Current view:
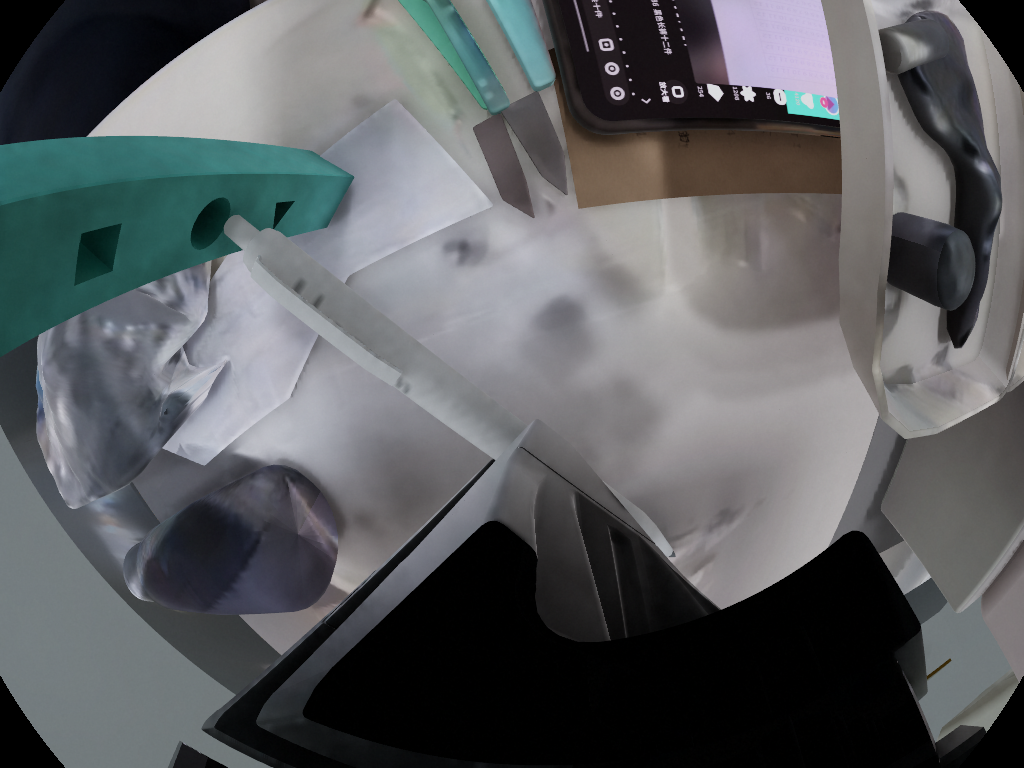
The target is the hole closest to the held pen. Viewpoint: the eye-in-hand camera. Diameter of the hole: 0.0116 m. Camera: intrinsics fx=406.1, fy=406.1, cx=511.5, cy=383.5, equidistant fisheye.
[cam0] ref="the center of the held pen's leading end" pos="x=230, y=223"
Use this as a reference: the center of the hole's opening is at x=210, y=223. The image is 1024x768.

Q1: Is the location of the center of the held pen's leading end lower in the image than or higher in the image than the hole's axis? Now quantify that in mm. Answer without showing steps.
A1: 2.3 mm higher
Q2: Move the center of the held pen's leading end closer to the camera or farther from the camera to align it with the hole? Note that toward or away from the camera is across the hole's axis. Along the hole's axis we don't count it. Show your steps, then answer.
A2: Leading end at x=230, y=223, hole at x=210, y=223
Gap along the axis ≈ 0.7 mm
Pushed straight in, it lands at x=228, y=221
Its miss has a component of 13.6 px farther from the camera
Scale that way ≈ 2.32 px/mm
Offset = 13.6 / 2.32 = 5.9 mm
=> closer
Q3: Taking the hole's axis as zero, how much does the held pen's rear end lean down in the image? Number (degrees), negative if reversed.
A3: 5
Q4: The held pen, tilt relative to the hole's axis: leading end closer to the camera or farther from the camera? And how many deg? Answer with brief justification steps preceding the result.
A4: If it were straight, the held pen would be seen about 59° from end-on
It's seen about 61° from end-on
Its rear end leans 61 - 59 = 2° farther from the camera, so its leading end points closer to the camera
=> 2 degrees closer
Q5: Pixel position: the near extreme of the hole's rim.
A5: x=198, y=215
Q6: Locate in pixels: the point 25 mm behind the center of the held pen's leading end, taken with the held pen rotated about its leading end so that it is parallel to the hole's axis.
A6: x=317, y=279
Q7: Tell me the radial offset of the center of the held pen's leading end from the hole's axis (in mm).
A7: 6.3
